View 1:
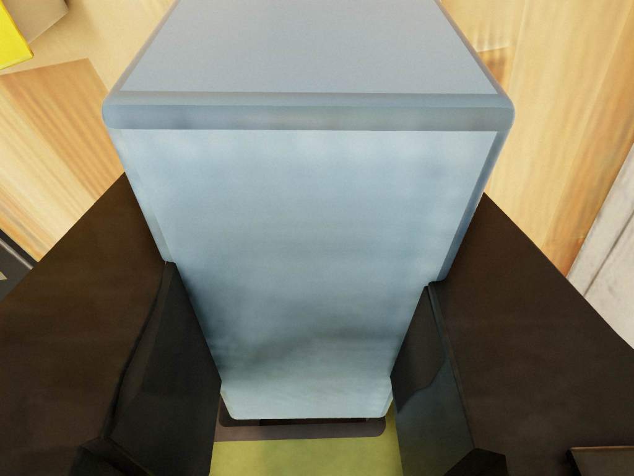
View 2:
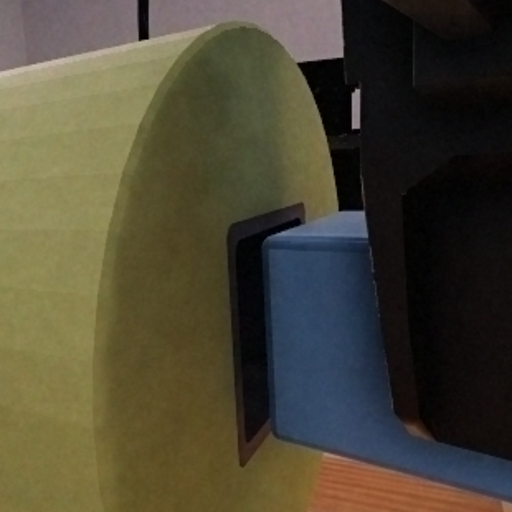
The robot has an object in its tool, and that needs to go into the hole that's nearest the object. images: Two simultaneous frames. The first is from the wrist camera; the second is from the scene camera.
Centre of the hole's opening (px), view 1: (296, 350)
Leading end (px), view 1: (308, 346)
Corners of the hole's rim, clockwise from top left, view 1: (238, 295), (359, 288), (372, 422), (217, 427)
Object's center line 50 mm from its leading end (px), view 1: (311, 126)
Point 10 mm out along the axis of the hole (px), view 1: (290, 327)
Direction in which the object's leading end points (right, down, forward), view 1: [-0.02, 0.68, 0.73]
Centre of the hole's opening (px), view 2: (276, 318)
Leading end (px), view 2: (304, 313)
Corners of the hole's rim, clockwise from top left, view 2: (234, 241), (301, 216), (306, 372), (245, 447)
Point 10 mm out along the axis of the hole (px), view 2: (337, 323)
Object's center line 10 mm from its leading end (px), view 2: (370, 321)
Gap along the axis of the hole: 5.9 mm
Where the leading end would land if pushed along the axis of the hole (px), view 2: (269, 310)
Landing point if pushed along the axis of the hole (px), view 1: (311, 359)
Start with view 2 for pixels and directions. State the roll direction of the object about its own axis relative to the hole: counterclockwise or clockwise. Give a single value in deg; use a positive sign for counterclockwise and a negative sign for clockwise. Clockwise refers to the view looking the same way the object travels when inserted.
0.9
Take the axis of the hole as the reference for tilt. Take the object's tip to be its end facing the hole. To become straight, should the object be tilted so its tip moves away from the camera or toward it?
It should be tilted so its tip moves toward the camera.
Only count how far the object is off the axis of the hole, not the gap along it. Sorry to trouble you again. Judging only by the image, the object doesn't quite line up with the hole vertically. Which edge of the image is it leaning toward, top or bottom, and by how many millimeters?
Top, 1.2 mm
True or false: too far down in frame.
False
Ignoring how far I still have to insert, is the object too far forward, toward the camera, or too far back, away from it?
It's too far forward.
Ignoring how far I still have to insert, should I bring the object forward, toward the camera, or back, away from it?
I should bring it back.
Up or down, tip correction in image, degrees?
Down 2.2°
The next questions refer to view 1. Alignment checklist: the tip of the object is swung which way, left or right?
left
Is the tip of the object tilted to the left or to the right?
The tip is tilted to the left.
